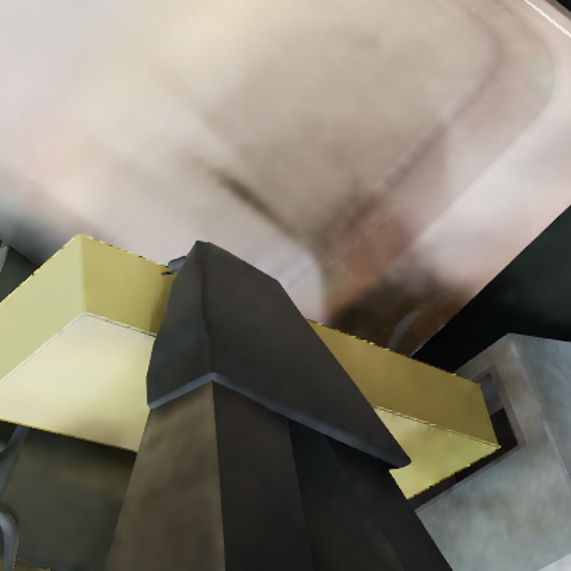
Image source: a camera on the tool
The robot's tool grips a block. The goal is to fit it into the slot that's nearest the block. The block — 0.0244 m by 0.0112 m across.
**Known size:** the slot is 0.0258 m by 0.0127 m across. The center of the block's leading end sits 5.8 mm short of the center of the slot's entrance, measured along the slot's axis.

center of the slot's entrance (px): [449, 444]
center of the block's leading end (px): [433, 448]
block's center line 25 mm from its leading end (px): [325, 415]
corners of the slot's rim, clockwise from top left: [387, 443], [489, 372], [518, 444], [410, 512]
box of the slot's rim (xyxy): [387, 372, 518, 512]
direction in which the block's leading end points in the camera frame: [0.72, 0.33, 0.61]
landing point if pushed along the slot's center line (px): [458, 450]
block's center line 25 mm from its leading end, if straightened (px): [316, 443]
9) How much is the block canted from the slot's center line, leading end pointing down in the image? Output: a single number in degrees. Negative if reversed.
+9
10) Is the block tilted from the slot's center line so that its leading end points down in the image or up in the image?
down
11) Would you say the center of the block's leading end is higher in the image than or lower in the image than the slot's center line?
lower
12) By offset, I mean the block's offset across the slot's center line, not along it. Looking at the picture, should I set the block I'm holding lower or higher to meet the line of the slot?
higher
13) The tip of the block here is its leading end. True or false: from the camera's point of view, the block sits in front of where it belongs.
True
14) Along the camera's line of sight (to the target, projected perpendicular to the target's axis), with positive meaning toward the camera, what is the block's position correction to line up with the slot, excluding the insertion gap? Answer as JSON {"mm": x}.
{"mm": -2.0}
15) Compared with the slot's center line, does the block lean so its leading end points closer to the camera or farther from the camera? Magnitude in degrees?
3° farther
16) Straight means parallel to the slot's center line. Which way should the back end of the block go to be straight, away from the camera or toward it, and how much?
Away from the camera, 3 degrees.
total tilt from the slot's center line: 10°
